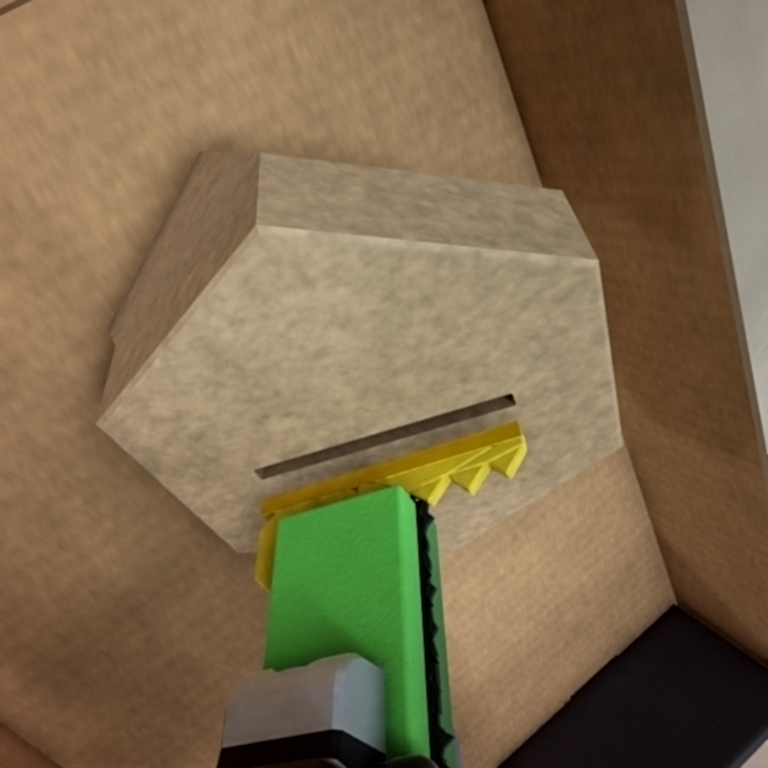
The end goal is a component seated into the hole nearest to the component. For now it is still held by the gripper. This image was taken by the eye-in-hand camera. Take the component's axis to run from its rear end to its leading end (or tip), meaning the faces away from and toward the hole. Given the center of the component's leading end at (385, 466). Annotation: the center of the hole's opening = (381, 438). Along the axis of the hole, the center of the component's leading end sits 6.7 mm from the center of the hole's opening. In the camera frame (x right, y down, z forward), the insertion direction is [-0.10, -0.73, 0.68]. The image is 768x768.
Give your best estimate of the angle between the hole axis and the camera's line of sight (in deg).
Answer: 52°

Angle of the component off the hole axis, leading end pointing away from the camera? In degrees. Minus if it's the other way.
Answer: 1

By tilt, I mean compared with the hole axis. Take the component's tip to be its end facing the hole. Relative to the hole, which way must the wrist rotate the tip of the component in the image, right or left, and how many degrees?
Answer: Left, 4 degrees

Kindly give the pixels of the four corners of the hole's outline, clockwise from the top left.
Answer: (252, 470), (512, 392), (516, 405), (261, 480)

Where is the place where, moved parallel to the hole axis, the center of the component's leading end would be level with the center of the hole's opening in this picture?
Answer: (381, 436)

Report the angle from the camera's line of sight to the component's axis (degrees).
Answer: 54°

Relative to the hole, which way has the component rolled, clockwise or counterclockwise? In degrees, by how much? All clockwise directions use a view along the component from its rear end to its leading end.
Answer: Counterclockwise, 6°

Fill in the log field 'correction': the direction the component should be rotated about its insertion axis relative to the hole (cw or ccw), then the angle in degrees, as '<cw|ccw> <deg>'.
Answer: cw 6

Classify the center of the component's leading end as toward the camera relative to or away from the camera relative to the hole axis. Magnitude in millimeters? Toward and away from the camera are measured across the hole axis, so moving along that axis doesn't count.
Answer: Toward, 0.5 mm

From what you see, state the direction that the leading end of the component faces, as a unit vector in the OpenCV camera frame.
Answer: [-0.03, -0.73, 0.69]

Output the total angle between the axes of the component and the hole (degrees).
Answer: 4°
